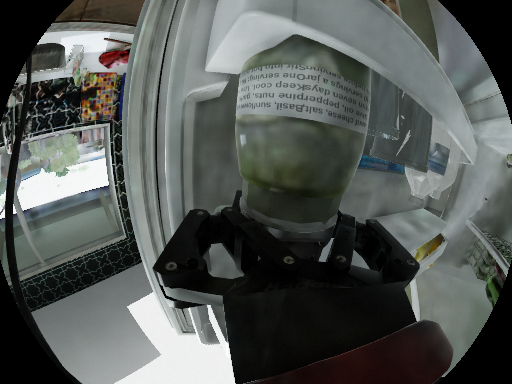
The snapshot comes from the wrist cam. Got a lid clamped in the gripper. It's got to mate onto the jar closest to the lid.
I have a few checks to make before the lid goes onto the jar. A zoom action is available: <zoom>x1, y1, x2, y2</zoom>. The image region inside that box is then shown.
<zoom>160, 120, 360, 320</zoom>
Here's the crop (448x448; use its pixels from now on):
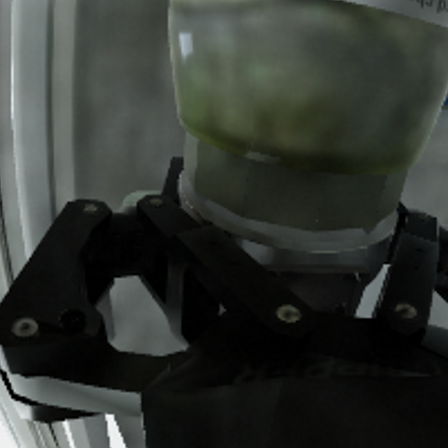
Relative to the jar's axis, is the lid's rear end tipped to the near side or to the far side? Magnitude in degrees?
Far side, 1°
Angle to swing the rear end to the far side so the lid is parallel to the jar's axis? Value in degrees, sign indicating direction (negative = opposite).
-1
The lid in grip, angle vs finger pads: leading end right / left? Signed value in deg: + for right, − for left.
1
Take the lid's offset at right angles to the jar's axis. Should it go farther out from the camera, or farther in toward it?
Farther in toward the camera, 6.3 mm.
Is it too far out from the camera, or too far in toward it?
Too far out from the camera, 6.3 mm.
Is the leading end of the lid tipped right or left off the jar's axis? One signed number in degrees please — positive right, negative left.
0
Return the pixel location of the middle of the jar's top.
(291, 177)
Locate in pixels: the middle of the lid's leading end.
(290, 187)
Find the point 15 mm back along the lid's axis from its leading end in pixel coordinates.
(283, 226)
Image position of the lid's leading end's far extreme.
(297, 152)
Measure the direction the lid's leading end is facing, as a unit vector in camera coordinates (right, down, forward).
[0.10, -0.92, -0.37]
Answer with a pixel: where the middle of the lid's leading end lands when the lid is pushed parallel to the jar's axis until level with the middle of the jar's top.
(293, 170)
